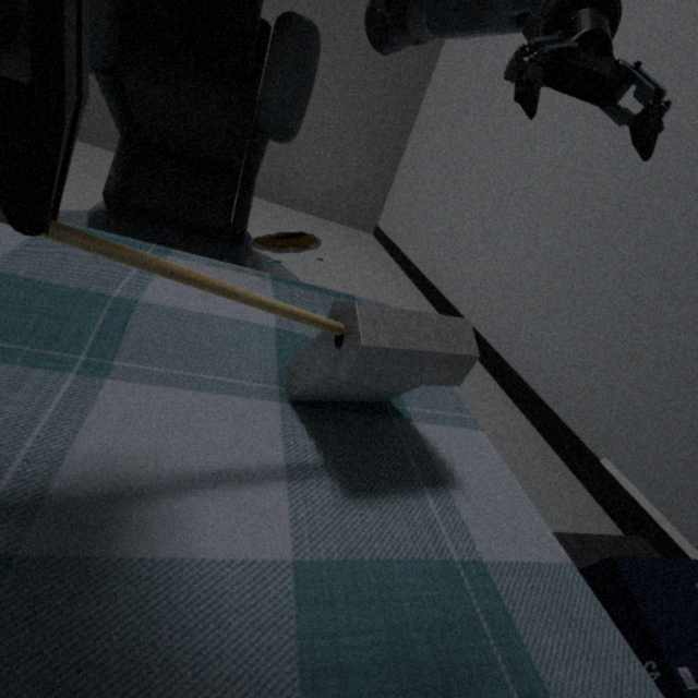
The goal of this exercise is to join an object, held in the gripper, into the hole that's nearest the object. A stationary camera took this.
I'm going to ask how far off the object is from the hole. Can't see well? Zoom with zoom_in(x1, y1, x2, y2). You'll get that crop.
zoom_in(270, 280, 380, 390)
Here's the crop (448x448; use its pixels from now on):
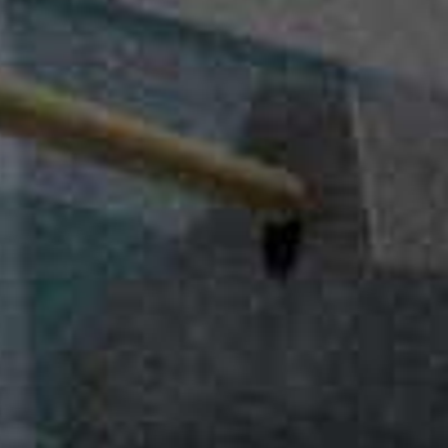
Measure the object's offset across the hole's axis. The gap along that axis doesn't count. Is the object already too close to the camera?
Yes
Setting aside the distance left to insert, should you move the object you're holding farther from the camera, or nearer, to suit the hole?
Farther
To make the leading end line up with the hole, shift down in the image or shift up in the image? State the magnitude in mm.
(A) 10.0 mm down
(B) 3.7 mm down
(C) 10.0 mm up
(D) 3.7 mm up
B
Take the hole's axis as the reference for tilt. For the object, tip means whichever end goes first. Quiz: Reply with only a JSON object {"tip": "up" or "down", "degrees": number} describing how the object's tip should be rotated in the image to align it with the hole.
{"tip": "up", "degrees": 11}
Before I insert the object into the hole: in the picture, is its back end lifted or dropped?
Lifted
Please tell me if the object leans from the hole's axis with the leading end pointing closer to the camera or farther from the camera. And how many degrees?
2° farther
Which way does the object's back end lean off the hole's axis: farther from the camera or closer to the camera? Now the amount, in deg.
2° closer
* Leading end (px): (290, 202)
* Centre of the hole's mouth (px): (280, 240)
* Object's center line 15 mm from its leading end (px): (154, 155)
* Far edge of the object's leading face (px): (277, 200)
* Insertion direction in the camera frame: [0.86, 0.07, 0.50]
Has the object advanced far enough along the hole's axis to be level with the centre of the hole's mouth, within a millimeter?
Yes
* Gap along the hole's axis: 0.4 mm
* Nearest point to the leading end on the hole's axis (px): (276, 239)
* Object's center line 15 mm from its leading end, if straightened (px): (145, 185)
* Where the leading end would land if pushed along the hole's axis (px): (294, 202)
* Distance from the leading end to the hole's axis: 4.2 mm
